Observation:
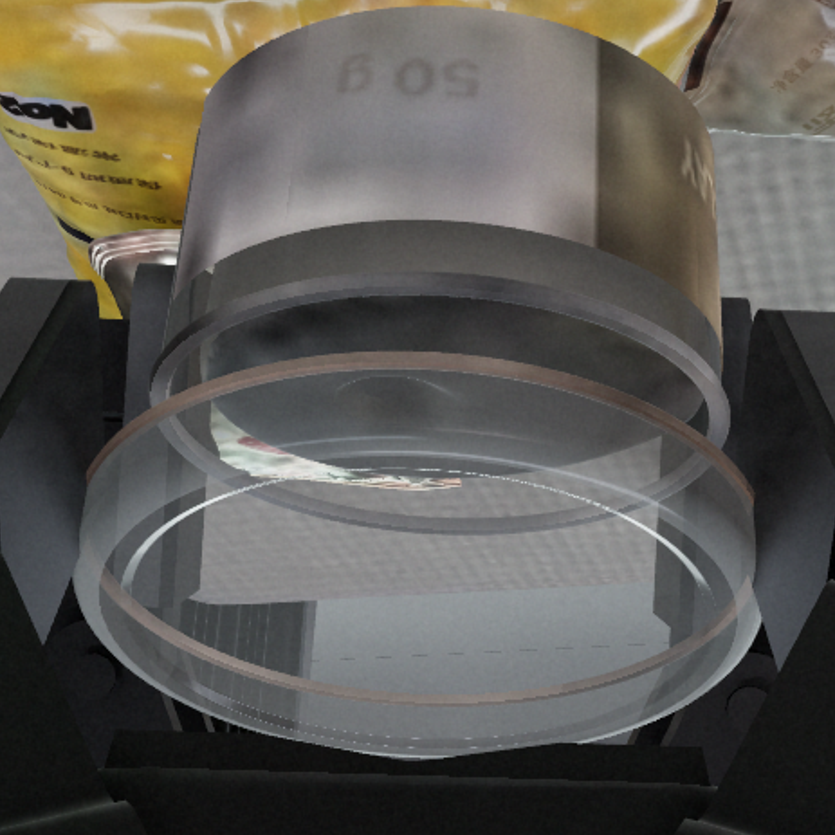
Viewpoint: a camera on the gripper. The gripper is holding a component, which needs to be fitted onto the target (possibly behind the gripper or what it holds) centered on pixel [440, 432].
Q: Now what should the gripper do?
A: Tilt the component's back end 8° to the far side, pivoting on its leading end. Move the component 1.1 mm right and 10.6 mm to the far side. Then push it straight on.
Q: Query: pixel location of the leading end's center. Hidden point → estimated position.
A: [423, 549]
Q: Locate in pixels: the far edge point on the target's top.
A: [435, 539]
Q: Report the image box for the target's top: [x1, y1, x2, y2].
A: [150, 288, 731, 540]
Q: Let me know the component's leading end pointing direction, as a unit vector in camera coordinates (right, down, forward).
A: [0.02, -0.82, 0.58]
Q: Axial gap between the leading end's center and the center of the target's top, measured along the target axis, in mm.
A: 17.0 mm
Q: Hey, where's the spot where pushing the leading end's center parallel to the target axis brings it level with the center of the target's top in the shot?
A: [431, 386]
